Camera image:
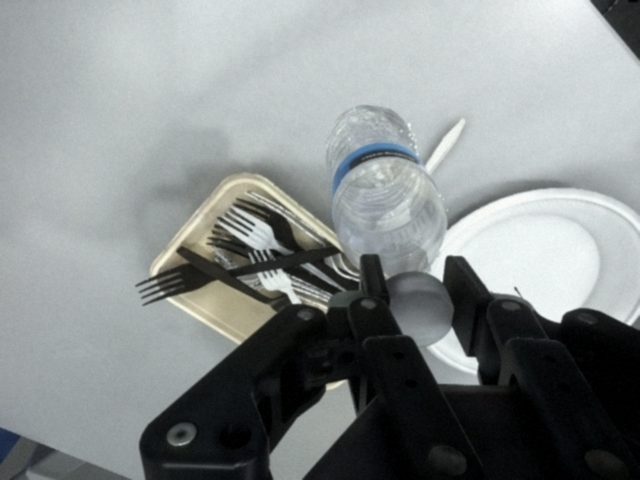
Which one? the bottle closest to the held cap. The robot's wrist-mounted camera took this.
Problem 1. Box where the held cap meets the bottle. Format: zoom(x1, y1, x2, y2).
zoom(320, 180, 490, 350)
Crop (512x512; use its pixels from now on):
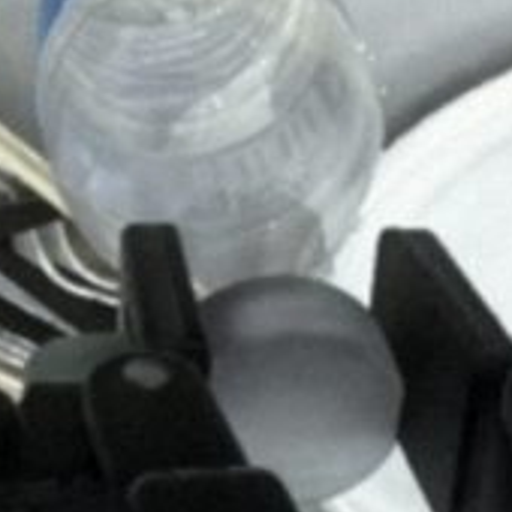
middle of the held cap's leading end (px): [270, 363]
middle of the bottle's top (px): [252, 286]
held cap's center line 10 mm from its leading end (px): [284, 415]
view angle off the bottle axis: 36°
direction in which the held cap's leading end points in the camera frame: [0.00, -0.51, 0.86]
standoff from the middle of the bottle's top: 25.7 mm
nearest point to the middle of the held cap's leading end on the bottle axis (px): [284, 397]
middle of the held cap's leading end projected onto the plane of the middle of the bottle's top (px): [239, 255]
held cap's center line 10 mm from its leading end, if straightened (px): [284, 414]
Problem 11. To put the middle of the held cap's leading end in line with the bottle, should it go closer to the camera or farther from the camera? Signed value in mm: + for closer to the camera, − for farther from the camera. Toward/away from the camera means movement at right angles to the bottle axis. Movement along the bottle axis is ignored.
-6.2
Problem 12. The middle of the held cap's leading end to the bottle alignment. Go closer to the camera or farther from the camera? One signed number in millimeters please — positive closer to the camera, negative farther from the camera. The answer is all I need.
-6.2
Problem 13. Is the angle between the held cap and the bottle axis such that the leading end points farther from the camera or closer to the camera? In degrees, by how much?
closer, 1°
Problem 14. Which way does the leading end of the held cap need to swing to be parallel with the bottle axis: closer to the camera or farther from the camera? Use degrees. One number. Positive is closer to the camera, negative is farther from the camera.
-1
